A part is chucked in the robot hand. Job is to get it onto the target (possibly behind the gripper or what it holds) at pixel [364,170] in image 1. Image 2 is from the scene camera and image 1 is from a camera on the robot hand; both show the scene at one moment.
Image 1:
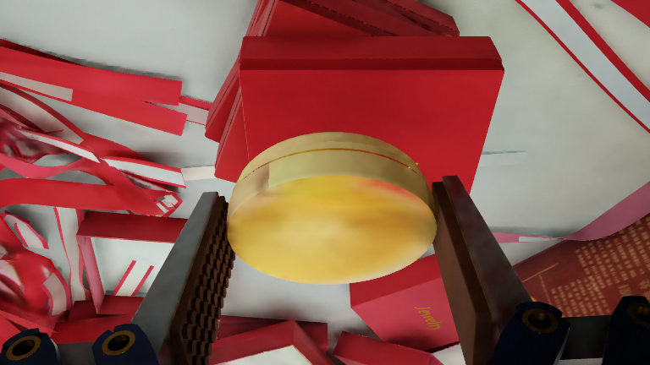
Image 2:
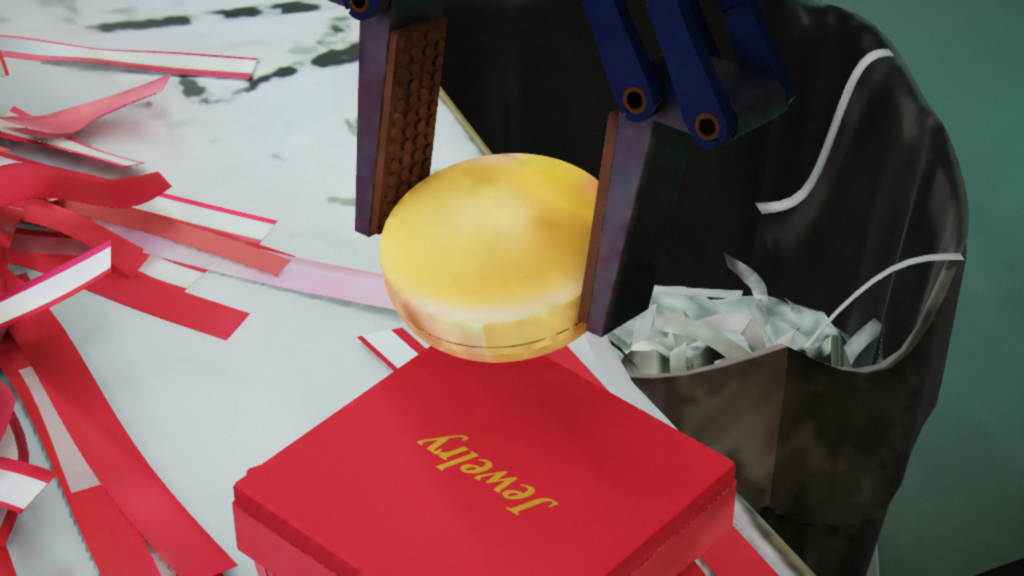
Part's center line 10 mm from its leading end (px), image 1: (331, 219)
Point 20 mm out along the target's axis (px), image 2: (485, 412)
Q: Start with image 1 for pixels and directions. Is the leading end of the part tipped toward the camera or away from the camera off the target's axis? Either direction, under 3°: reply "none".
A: Toward
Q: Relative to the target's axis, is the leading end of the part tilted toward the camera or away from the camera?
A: Toward
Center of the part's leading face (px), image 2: (507, 282)
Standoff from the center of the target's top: 38 mm
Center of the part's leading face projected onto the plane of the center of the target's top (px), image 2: (507, 396)
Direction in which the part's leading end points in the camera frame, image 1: [-0.02, -0.80, 0.60]
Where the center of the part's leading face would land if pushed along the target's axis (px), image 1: (327, 118)
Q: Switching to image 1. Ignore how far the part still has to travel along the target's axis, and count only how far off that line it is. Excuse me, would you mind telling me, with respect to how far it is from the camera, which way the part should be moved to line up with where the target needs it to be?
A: Farther from the camera
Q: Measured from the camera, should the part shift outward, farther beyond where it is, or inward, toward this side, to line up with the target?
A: Outward
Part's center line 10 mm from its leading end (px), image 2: (503, 253)
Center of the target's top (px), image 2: (485, 472)
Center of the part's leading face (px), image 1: (330, 191)
